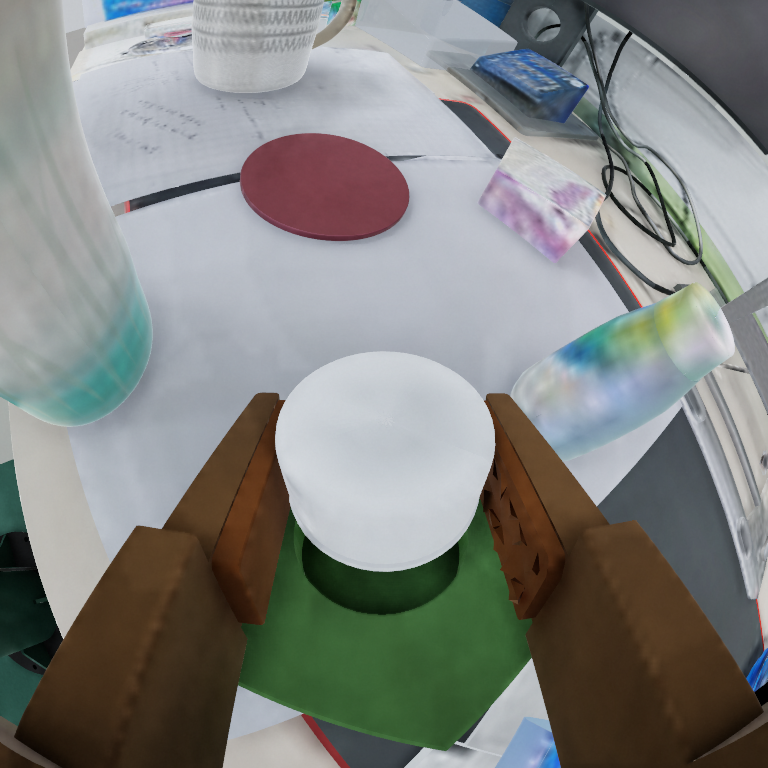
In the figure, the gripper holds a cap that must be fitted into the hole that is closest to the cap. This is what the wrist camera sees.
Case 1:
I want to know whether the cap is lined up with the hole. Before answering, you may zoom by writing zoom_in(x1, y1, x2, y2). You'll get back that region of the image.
zoom_in(170, 270, 560, 660)
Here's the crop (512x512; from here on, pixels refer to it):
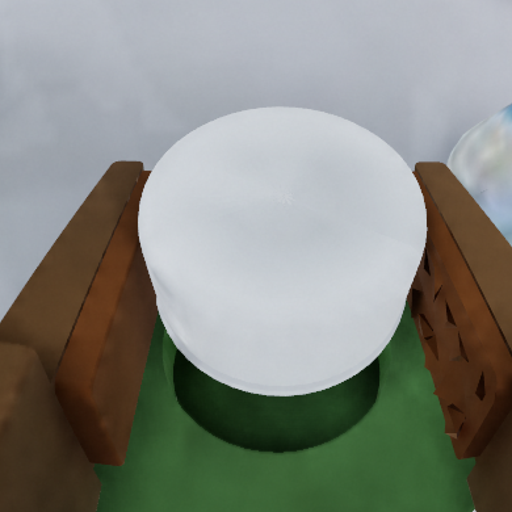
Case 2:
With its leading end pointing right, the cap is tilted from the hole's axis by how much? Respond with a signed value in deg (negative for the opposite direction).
0
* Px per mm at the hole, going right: 6.8
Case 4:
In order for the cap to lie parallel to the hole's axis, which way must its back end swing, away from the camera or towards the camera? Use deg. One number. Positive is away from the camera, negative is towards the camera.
3
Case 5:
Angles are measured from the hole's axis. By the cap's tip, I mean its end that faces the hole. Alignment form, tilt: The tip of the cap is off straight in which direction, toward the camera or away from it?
The tip is off straight by 3° away from the camera.
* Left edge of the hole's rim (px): [163, 337]
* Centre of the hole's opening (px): [276, 342]
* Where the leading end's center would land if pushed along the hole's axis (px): [279, 338]
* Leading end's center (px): [280, 279]
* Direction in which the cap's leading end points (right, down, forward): [-0.02, 0.71, 0.70]
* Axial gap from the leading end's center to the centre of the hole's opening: 16.3 mm
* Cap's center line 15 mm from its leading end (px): [283, 202]
